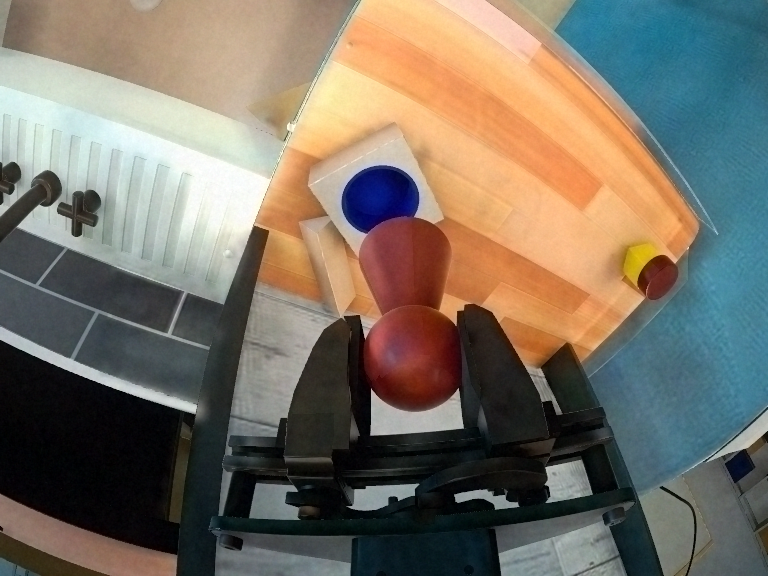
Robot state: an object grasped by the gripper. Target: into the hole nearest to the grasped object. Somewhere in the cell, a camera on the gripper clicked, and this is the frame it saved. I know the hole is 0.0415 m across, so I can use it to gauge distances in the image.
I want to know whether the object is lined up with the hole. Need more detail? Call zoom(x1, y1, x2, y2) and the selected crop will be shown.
zoom(210, 80, 580, 450)
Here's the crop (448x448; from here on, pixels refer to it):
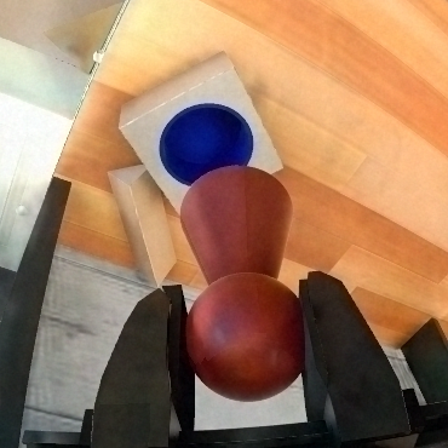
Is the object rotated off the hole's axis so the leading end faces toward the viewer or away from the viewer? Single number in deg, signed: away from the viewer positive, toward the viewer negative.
3.2
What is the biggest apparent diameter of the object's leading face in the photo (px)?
112
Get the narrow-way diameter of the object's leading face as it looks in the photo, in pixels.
94
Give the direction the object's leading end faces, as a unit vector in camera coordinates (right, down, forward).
[0.00, -0.61, 0.79]
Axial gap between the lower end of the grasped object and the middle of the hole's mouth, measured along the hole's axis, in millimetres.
68.5 mm
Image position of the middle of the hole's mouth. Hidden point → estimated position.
x=206, y=147
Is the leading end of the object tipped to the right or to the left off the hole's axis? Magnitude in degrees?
6.6° right
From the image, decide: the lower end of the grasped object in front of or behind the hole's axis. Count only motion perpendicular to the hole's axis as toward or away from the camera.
In front
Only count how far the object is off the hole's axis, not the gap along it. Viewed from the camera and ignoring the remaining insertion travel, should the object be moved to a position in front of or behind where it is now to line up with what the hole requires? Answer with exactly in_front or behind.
behind
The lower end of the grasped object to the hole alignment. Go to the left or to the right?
Left
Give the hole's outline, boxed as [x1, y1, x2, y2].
[163, 107, 249, 184]
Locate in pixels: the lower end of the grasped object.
x=236, y=214
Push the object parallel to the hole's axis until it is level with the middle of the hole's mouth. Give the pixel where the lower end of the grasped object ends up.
x=211, y=133
